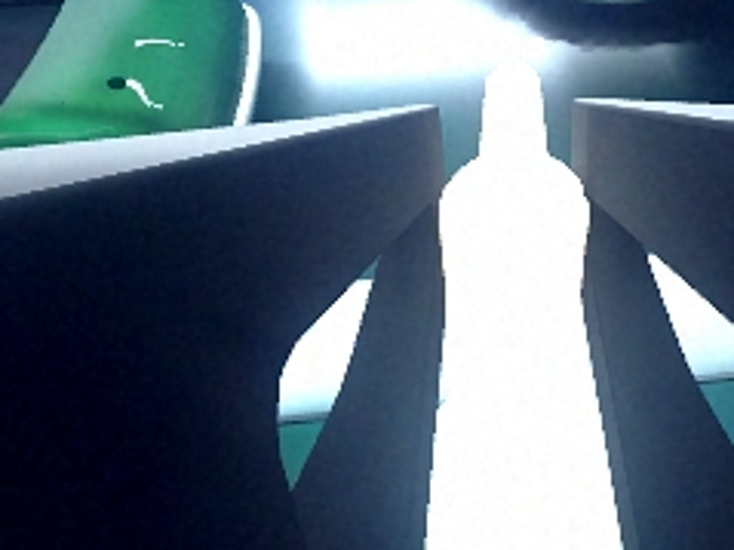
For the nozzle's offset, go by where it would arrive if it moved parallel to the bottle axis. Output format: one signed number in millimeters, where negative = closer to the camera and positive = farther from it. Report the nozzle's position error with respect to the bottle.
4
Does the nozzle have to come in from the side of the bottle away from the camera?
Yes
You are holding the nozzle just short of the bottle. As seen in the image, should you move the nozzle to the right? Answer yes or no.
Yes
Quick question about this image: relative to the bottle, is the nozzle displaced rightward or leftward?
It's displaced leftward.
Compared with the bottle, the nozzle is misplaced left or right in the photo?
Left
